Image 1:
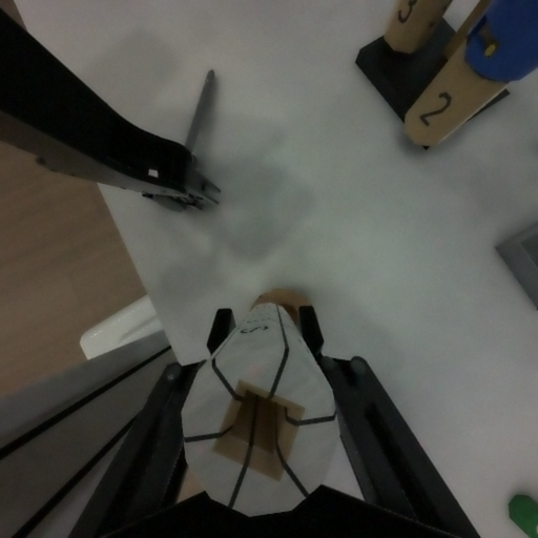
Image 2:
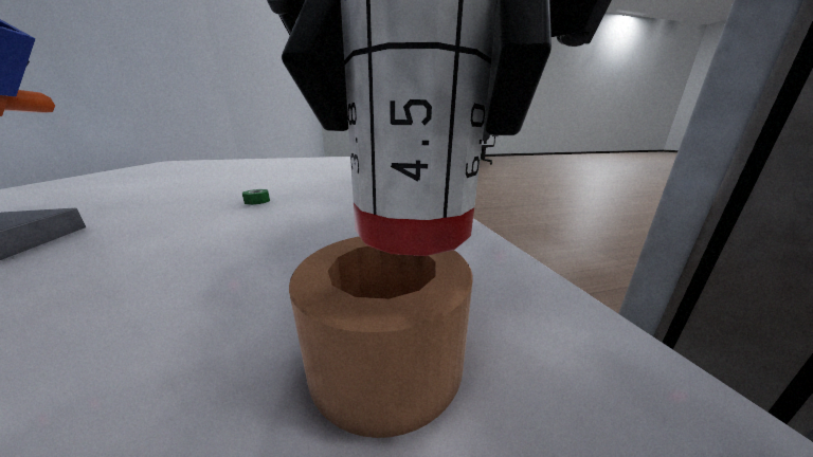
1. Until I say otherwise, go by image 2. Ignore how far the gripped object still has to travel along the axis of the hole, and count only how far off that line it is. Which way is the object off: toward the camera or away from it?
Toward the camera, 7 mm.
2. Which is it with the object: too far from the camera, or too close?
Too close to the camera, 7 mm.
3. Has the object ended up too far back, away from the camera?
No
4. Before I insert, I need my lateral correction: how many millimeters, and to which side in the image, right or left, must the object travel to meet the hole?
9 mm, left
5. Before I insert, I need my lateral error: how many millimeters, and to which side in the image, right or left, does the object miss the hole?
9 mm, right
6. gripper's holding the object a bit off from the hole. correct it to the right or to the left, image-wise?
to the left
